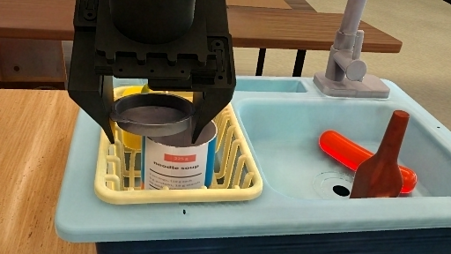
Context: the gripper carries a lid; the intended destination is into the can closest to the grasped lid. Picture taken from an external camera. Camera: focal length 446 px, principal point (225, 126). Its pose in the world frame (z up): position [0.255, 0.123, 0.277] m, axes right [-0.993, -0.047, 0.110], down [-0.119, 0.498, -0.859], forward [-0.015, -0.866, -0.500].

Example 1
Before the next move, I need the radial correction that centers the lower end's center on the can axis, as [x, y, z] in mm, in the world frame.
[-21.0, -4.7, 0.0]

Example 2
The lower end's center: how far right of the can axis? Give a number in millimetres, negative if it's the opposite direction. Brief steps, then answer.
Lower end at (153, 120), can at (180, 127)
Gap along the axis ≈ 6.2 mm
Pushed straight in, it lands at (153, 127)
Its miss has a component of 26.4 px left
Scale that way ≈ 1.23 px/mm
Offset = 26.4 / 1.23 = 21.5 mm
Answer: -21.5

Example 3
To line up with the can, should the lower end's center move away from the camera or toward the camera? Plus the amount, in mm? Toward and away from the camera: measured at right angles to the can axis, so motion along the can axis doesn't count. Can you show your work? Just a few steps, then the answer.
Lower end at (153, 120), can at (180, 127)
Gap along the axis ≈ 6.2 mm
Pushed straight in, it lands at (153, 127)
Its miss has a component of 1.2 px toward the camera
Scale that way ≈ 0.63 px/mm
Offset = 1.2 / 0.63 = 1.9 mm
Answer: away, 1.9 mm

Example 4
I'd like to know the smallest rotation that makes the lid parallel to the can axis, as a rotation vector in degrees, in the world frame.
[-6, -2, 0]

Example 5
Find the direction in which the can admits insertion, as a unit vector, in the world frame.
[0.00, 0.00, -1.00]

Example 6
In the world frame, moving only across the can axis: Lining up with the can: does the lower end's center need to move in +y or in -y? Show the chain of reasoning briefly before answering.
Move right ≈ 21.4 mm, along [-0.99, -0.13, 0.00]
Move away from the camera ≈ 1.8 mm, along [0.13, -0.99, 0.00]
y: 21.4 × -0.13 + 1.8 × -0.99 = -4.6 mm
Answer: -y

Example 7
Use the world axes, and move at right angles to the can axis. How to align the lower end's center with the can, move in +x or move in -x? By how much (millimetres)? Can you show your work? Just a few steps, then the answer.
Move right ≈ 21.4 mm, along [-0.99, -0.13, 0.00]
Move away from the camera ≈ 1.8 mm, along [0.13, -0.99, 0.00]
x: 21.4 × -0.99 + 1.8 × 0.13 = -21.0 mm
Answer: -x, 21.0 mm

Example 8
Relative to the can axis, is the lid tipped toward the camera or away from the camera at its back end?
away

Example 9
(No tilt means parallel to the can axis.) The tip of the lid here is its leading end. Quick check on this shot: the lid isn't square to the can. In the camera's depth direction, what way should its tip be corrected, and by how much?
Away from the camera, 6°

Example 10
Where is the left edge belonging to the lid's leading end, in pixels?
(116, 119)

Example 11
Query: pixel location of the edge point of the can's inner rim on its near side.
(180, 147)

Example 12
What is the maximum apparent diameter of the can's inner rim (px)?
73 px

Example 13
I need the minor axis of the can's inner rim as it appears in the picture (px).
37 px

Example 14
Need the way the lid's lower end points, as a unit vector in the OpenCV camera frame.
[-0.08, 0.91, 0.41]

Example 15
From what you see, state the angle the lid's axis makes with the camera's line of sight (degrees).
66°

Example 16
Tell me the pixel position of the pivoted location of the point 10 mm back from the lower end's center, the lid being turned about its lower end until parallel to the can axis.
(154, 109)
